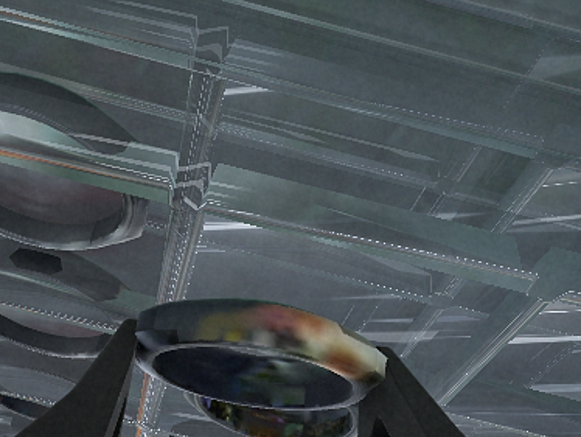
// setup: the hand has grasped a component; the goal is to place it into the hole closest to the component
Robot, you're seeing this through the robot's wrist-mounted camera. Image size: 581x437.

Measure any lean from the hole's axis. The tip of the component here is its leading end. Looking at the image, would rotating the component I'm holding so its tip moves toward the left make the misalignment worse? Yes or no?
Yes

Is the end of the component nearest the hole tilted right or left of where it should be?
left

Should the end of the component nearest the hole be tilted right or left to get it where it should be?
right

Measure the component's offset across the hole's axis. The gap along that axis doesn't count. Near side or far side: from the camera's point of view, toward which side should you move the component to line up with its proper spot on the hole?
Far side

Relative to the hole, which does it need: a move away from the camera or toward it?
away

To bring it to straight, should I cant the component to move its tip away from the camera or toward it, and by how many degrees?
Tip away from the camera, 10°

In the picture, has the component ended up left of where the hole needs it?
Yes

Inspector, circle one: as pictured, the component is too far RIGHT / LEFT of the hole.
Left

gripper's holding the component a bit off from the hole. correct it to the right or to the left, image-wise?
to the right
